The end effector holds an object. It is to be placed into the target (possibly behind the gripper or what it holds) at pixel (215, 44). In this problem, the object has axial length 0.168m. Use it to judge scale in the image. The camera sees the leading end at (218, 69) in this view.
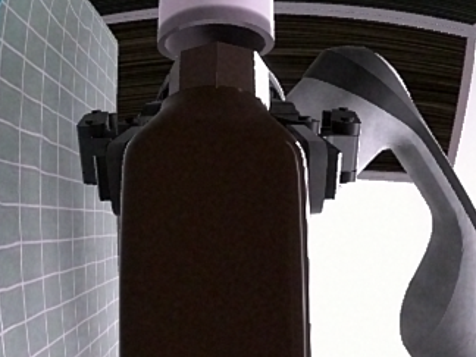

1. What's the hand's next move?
Tilt the object's back end 13 degrees farther from the camera, pivoting on its leading end. Then slide it straight in.
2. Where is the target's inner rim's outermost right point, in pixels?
(265, 44)
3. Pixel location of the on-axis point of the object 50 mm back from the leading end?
(218, 219)
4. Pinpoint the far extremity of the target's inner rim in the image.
(215, 61)
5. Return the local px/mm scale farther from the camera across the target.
1.2
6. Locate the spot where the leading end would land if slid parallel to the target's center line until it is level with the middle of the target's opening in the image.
(218, 44)
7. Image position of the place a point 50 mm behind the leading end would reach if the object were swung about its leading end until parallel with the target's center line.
(220, 223)
